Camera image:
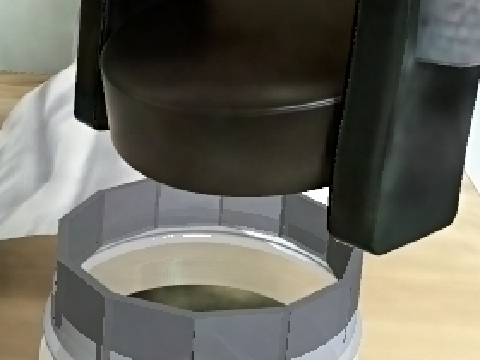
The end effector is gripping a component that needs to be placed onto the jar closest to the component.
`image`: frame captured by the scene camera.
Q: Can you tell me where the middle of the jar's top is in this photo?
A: [212, 232]
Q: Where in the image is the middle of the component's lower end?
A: [271, 104]
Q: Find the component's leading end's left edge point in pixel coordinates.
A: [109, 115]
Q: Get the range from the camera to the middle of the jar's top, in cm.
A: 12.2 cm
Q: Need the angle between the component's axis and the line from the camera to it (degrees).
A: 62.2 degrees
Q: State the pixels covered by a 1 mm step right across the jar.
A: 6.6
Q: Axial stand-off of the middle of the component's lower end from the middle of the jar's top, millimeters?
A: 17.9 mm
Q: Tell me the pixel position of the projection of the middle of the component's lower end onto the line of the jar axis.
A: [221, 118]
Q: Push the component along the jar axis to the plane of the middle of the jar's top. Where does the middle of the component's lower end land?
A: [261, 209]
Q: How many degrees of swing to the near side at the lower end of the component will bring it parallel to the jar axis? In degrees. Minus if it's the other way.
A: 11.4
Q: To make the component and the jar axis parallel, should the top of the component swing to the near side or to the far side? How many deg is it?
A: far side, 11.4 degrees
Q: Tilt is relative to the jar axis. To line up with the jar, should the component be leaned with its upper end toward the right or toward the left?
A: Its upper end should be leaned toward the right.
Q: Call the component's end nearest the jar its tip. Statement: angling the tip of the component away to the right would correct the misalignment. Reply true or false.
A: false
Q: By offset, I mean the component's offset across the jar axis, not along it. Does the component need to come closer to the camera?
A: Yes.
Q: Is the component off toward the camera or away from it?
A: away
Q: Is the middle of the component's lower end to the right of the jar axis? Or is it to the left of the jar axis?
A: right
